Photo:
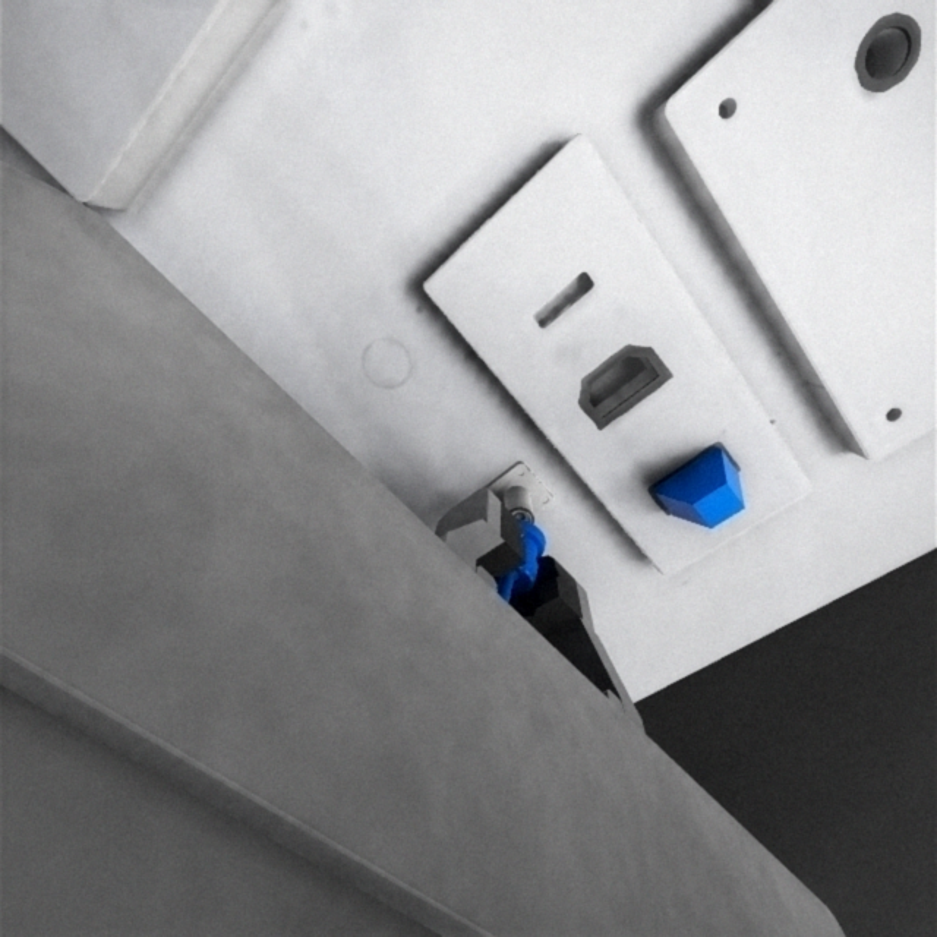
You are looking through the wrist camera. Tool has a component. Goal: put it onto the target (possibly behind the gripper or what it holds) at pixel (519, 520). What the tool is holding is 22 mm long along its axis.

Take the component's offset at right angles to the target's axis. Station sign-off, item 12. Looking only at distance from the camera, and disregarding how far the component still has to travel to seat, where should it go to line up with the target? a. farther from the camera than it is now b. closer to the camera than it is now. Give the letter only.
b
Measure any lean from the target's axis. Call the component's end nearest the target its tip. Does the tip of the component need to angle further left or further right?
Further left
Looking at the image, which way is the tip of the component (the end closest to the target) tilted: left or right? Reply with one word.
right
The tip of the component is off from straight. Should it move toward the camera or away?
away
